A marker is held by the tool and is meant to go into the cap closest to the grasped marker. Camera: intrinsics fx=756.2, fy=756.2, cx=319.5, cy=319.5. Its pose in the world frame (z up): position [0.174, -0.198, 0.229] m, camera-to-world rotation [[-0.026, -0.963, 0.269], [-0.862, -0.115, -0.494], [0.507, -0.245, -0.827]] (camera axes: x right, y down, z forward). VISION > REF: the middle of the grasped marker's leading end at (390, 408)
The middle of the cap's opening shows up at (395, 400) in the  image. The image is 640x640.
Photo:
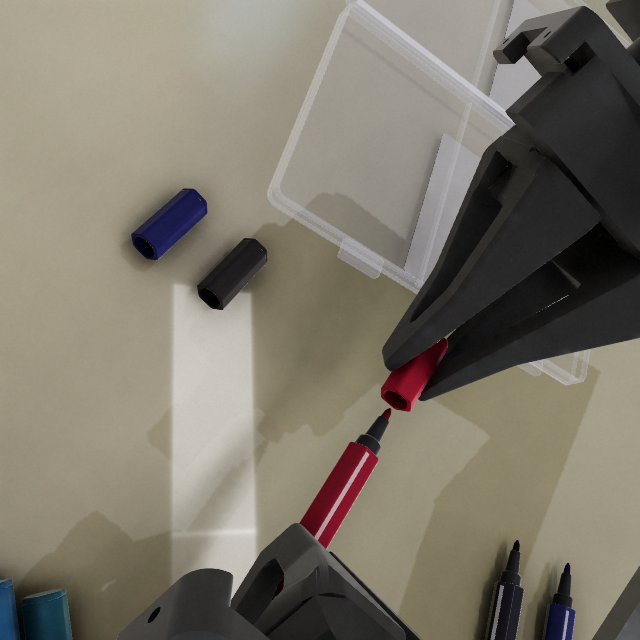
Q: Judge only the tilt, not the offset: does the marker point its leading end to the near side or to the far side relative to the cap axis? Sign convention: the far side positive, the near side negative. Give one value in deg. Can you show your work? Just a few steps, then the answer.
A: If it were straight, the marker would be seen about 63° from end-on
It's seen about 62° from end-on
Its back end leans 63 - 62 = 1° to the near side, so its leading end points to the far side
Answer: 1

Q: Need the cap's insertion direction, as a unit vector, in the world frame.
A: [0.79, -0.61, 0.03]

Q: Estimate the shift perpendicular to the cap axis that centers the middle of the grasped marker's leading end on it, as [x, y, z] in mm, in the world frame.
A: [0.4, 0.6, 1.5]

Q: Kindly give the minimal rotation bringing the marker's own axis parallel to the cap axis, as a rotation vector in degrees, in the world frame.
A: [-1, -1, 0]

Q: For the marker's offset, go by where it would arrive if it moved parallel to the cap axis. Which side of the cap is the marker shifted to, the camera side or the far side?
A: The far side, 1.7 mm.

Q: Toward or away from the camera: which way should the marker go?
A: Toward the camera

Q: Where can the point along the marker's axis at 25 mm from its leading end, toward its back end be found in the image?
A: (351, 473)

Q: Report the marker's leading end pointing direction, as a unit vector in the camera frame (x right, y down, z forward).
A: [0.51, -0.69, 0.51]

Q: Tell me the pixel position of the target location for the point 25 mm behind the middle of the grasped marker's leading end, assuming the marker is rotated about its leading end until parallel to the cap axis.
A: (349, 473)

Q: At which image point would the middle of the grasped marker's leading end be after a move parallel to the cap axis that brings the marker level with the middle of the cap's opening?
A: (394, 402)

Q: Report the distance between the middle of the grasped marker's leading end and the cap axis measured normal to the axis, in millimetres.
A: 1.7 mm
